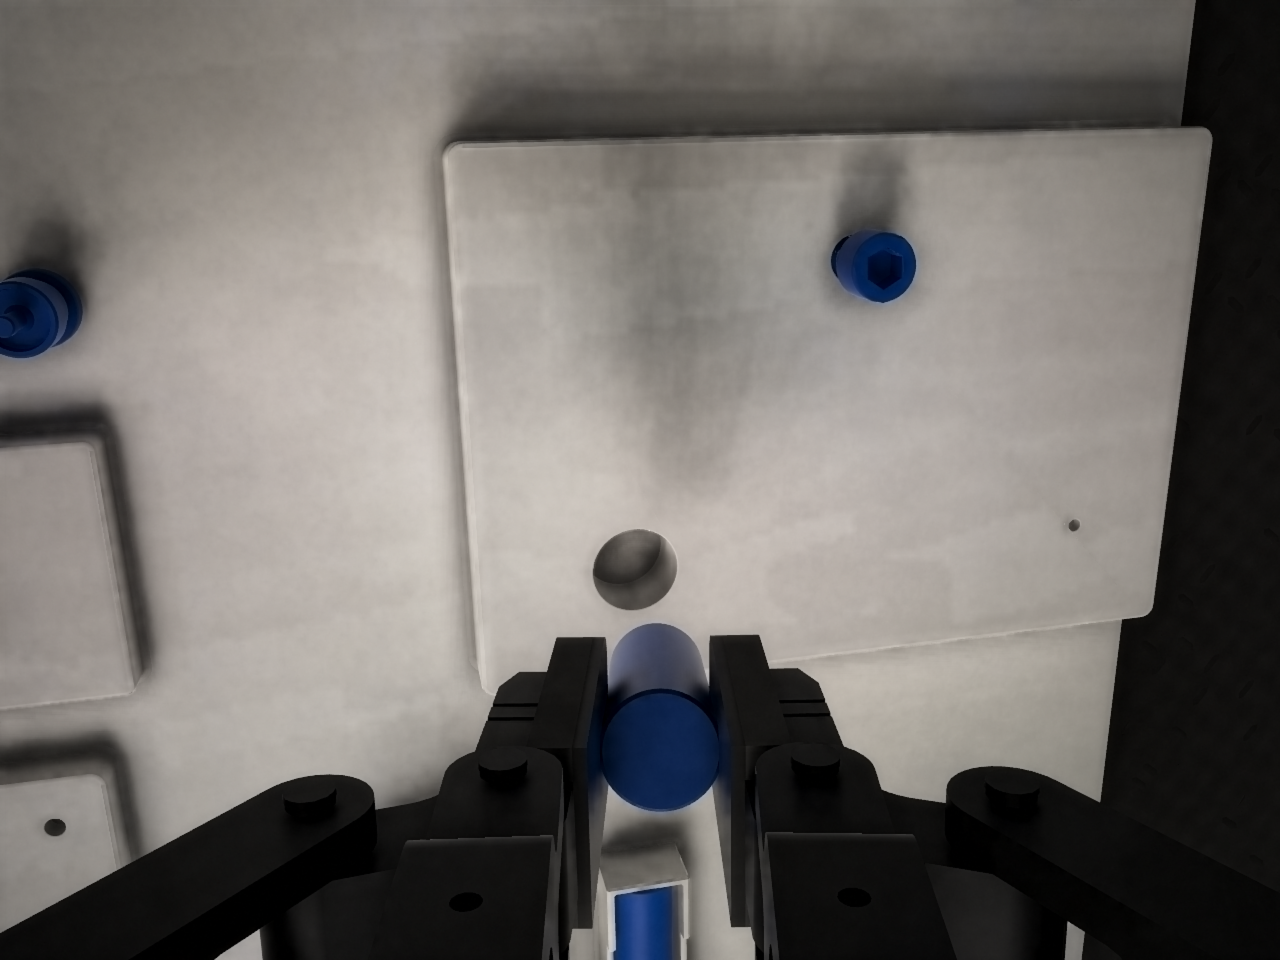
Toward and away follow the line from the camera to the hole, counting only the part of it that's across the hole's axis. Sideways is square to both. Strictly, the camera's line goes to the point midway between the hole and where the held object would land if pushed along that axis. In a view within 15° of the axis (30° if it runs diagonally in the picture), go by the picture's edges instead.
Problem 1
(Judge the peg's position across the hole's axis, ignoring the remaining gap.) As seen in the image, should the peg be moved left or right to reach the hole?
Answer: Right

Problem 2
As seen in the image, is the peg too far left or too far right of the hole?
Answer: Too far left

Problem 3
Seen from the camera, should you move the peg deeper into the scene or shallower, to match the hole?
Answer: Shallower

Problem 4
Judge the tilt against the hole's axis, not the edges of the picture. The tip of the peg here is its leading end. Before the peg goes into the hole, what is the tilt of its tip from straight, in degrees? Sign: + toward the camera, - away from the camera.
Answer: -19°

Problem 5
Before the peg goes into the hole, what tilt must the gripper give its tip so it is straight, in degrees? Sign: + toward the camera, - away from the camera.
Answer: +19°

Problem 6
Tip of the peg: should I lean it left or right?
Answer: Left.

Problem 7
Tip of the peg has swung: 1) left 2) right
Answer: 2
